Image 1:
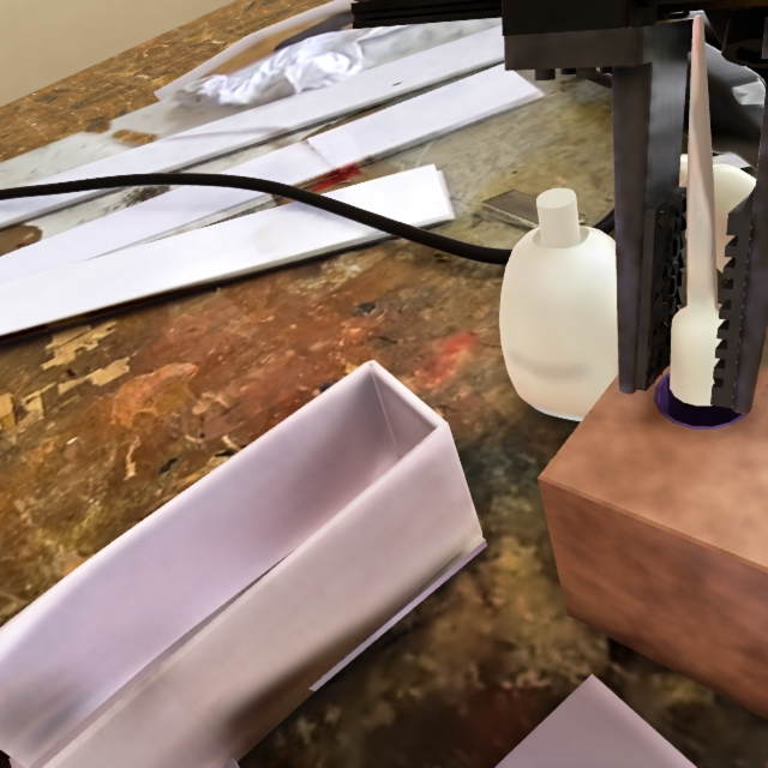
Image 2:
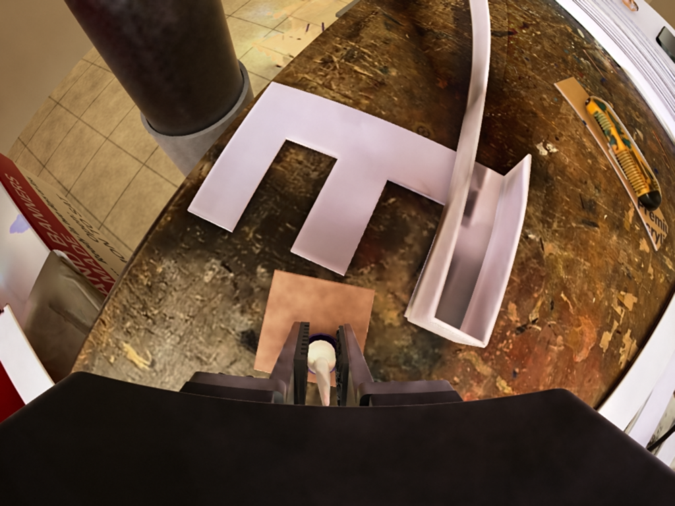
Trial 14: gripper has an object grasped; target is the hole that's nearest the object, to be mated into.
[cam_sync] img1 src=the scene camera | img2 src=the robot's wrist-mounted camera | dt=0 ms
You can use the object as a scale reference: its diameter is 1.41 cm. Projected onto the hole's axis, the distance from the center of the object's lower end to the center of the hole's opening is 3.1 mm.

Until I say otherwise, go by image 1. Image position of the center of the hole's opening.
(703, 395)
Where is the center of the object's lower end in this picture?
(704, 385)
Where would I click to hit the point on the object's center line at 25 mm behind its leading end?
(702, 289)
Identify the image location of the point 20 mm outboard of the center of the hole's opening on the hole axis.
(702, 326)
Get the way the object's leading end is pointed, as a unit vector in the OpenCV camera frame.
[0.24, 0.77, 0.59]
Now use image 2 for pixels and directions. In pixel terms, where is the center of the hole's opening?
(320, 354)
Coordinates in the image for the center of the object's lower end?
(320, 354)
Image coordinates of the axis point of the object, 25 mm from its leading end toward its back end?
(321, 364)
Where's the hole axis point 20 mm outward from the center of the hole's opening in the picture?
(320, 358)
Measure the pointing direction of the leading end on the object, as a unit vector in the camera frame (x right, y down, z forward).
[-0.07, 0.14, 0.99]
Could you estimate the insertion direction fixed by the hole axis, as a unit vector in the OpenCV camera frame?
[-0.05, 0.22, 0.97]
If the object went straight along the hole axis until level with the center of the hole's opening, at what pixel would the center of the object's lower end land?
(320, 354)
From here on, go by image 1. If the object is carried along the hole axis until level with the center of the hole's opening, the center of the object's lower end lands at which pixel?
(704, 395)
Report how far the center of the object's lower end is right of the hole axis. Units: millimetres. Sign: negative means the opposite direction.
0.1
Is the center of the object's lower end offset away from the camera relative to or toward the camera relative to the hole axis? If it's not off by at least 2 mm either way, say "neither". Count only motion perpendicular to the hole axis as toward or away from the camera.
neither
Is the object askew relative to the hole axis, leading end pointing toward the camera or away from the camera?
toward
